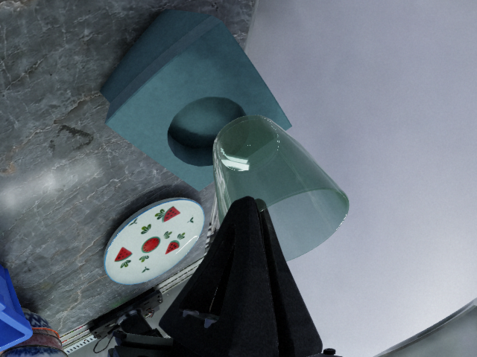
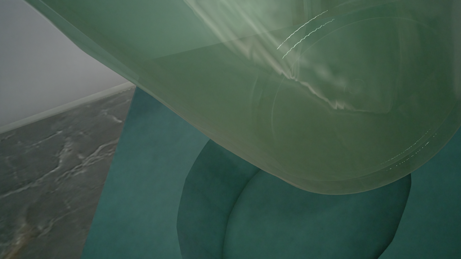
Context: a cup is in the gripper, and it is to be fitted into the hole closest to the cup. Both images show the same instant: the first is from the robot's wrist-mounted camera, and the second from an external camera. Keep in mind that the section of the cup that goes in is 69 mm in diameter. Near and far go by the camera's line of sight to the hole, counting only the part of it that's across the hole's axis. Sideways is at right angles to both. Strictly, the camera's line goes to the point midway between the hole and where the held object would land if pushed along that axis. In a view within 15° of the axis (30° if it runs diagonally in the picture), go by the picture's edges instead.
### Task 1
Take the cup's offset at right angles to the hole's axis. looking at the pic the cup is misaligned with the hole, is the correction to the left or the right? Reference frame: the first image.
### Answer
to the left
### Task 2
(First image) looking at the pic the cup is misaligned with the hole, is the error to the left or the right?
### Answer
to the right
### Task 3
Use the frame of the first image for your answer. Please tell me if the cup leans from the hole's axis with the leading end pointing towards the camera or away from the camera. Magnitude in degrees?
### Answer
1° away
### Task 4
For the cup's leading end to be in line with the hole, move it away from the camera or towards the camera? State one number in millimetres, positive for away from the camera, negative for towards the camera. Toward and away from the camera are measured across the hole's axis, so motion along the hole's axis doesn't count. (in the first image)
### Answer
-17.7
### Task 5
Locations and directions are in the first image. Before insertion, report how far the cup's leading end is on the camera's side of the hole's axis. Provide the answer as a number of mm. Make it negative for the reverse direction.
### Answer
-17.7
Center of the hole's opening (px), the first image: (209, 134)
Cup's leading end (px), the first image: (247, 144)
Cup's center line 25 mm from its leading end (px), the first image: (256, 163)
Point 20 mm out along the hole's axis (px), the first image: (214, 148)
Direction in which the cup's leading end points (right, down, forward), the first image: [-0.27, -0.69, 0.67]
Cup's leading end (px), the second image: (357, 93)
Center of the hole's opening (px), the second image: (283, 187)
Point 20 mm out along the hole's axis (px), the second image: (249, 150)
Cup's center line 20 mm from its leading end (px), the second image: (327, 47)
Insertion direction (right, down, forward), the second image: [0.49, 0.53, 0.69]
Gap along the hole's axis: 10.8 mm
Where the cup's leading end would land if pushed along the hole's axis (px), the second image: (371, 116)
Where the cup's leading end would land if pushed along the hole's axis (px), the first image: (243, 137)
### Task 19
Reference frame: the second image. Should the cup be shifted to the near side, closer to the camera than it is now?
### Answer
Yes
